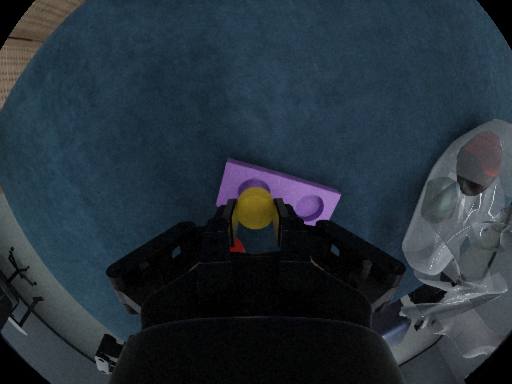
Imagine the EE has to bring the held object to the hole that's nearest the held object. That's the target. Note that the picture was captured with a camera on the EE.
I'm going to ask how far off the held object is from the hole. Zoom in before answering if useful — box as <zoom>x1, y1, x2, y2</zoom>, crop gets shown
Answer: <zoom>210, 140, 310, 240</zoom>
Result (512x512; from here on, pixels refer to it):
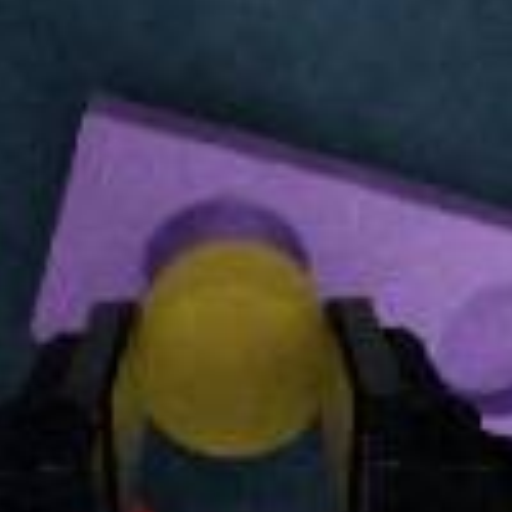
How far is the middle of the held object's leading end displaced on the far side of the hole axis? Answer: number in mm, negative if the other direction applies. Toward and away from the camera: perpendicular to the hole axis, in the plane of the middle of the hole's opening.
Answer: -5
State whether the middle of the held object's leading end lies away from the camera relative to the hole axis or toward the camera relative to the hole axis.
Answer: toward
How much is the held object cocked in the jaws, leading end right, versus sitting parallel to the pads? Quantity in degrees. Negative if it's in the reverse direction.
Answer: 1
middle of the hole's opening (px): (224, 277)
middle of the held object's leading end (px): (233, 324)
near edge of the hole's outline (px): (214, 197)
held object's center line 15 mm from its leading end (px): (232, 366)
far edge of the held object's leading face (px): (243, 403)
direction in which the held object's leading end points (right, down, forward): [0.01, -0.37, 0.93]
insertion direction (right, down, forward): [-0.06, -0.39, 0.92]
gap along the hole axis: 30 mm
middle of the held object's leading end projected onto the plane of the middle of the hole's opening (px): (225, 254)
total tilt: 4 degrees
